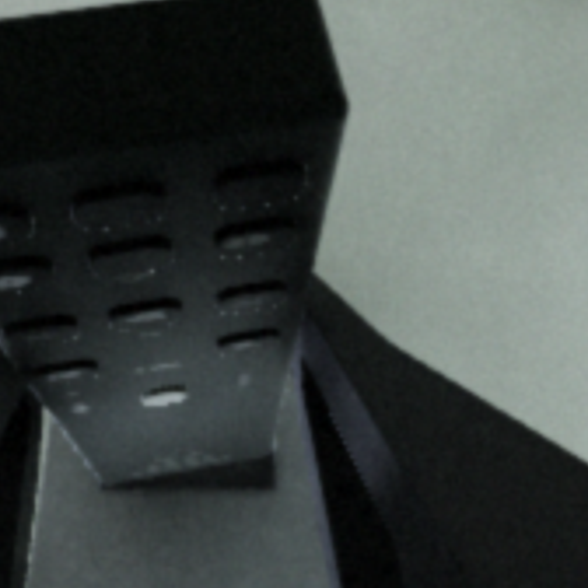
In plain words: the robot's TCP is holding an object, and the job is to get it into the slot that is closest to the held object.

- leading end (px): [183, 437]
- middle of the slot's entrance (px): [185, 449]
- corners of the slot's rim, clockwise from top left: [99, 410], [275, 410], [277, 490], [91, 490]
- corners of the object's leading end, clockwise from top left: [95, 419], [259, 391], [271, 456], [101, 487]
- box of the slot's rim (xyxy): [91, 410, 277, 490]
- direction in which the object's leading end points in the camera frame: [-0.01, 0.53, 0.85]
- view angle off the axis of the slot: 19°
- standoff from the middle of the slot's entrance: 9.0 mm
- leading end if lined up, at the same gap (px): [183, 436]
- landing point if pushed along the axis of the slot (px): [185, 450]
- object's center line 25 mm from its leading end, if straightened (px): [175, 396]
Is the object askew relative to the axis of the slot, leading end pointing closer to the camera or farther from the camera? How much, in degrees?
8° farther
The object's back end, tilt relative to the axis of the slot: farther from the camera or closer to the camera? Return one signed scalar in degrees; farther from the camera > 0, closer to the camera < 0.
-8
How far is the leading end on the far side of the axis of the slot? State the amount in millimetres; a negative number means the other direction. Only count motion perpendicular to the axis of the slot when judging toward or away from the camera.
-0.3
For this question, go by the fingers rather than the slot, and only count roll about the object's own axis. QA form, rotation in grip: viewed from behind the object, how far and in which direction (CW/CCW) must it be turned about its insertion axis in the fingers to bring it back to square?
5° CW
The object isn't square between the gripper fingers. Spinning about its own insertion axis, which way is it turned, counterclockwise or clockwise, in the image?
counterclockwise
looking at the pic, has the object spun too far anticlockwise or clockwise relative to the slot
anticlockwise
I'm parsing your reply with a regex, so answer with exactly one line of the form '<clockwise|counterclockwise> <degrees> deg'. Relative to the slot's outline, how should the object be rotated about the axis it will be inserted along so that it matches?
clockwise 10 deg
